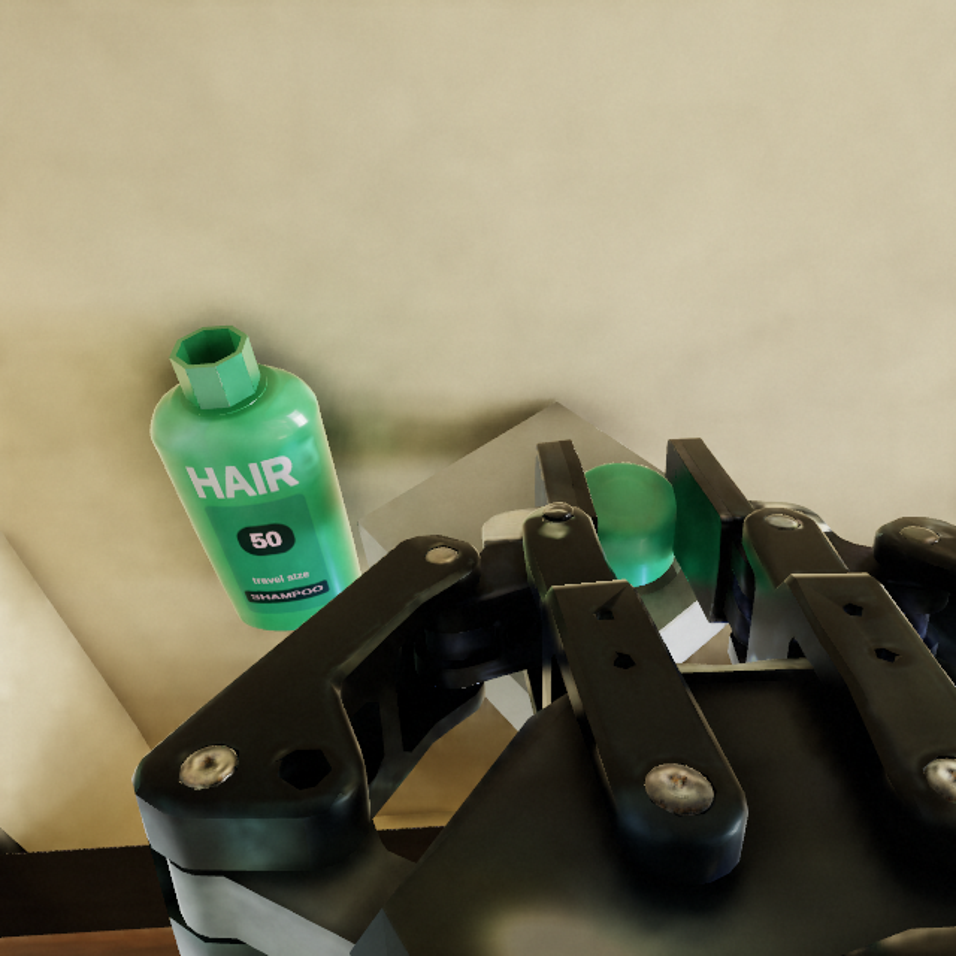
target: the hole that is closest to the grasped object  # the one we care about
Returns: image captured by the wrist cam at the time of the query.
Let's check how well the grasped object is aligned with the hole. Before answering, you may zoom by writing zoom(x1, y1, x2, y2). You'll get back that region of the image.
zoom(450, 390, 700, 640)
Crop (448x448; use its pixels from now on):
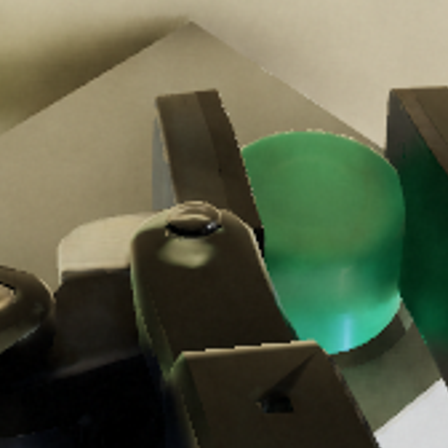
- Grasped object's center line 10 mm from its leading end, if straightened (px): (306, 224)
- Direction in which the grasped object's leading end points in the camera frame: [0.07, 0.73, 0.68]
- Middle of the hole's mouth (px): (317, 293)
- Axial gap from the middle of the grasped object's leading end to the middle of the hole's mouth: 7 mm

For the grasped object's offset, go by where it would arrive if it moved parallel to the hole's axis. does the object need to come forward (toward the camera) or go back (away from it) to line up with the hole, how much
back, 4 mm

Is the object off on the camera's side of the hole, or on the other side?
the camera's side
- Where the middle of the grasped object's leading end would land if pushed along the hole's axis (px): (300, 318)
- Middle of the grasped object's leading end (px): (302, 281)

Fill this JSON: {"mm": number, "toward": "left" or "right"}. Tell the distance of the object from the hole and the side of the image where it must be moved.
{"mm": 2, "toward": "right"}

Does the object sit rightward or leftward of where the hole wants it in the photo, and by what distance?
Leftward, 2 mm
